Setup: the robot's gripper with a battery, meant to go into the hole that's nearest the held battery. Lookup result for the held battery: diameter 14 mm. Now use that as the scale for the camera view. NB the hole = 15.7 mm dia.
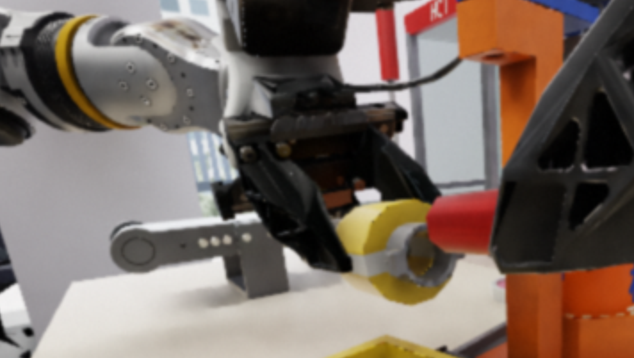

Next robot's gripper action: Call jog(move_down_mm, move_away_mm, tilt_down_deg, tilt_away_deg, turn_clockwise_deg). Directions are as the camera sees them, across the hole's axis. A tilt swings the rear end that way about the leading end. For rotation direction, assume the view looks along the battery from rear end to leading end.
jog(9.1, 7.2, 1, -1, 0)
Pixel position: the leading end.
(449, 223)
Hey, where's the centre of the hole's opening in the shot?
(431, 255)
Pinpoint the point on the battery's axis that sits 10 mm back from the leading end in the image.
(471, 222)
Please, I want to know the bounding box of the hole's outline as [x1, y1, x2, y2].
[406, 227, 454, 282]
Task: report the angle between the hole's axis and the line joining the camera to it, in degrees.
29.3
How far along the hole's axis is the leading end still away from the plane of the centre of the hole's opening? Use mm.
22 mm
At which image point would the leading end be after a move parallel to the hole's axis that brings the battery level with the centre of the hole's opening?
(411, 223)
